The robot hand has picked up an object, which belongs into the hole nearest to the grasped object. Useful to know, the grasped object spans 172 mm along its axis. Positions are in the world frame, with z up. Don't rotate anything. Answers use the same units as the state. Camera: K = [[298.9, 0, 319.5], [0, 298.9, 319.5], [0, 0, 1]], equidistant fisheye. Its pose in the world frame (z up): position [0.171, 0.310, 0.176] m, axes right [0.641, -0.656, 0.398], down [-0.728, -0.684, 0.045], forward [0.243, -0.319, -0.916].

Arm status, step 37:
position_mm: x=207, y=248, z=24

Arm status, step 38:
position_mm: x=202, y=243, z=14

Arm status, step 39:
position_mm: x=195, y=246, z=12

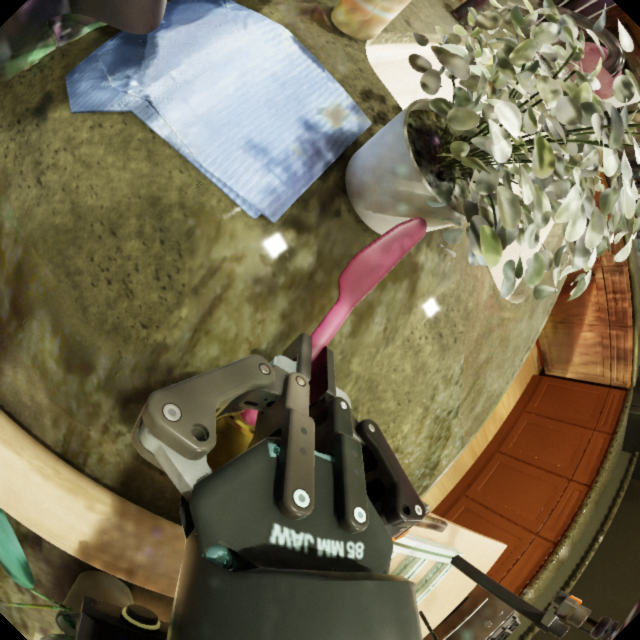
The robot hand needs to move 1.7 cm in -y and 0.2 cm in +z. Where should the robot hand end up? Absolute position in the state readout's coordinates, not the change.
x=195, y=229, z=14
